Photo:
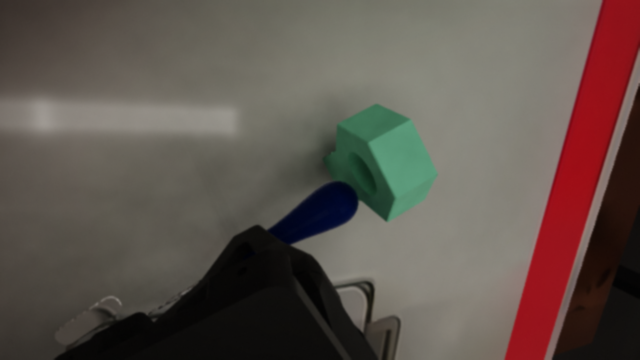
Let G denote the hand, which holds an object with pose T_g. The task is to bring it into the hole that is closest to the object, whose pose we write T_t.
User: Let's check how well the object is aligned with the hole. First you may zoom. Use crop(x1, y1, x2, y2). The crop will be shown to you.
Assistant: crop(170, 100, 390, 320)
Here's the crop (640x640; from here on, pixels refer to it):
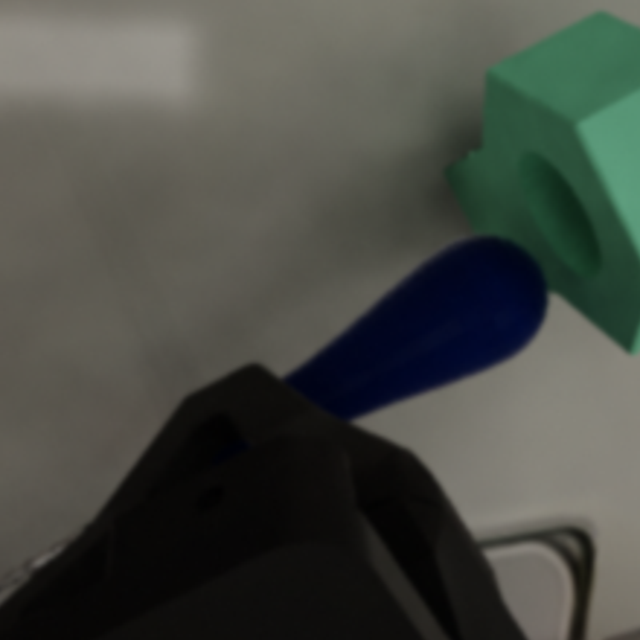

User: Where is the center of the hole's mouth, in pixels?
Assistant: x=558, y=215

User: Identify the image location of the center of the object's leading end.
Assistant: x=539, y=265

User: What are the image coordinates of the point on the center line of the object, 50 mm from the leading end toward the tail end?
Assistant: x=276, y=421

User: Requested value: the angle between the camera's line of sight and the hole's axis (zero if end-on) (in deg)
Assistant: 70.2°

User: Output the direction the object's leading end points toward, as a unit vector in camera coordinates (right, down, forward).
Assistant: [0.86, -0.51, 0.03]

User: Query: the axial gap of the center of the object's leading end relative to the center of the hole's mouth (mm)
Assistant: 3 mm

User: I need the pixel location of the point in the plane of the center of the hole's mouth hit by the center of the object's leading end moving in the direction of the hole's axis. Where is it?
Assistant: x=555, y=255

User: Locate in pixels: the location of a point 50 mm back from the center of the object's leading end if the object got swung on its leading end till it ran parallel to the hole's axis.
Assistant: x=270, y=419

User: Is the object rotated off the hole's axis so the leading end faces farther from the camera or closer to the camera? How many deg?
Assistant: Closer, 12.8°

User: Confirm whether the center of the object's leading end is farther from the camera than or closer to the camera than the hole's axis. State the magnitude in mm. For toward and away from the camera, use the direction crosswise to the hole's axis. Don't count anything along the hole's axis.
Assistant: Farther, 11 mm

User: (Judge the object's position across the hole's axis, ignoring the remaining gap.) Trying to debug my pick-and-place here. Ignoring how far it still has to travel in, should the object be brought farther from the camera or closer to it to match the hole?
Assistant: Closer

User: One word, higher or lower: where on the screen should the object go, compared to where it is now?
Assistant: higher

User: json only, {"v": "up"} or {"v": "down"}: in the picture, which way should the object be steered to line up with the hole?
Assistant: {"v": "up"}
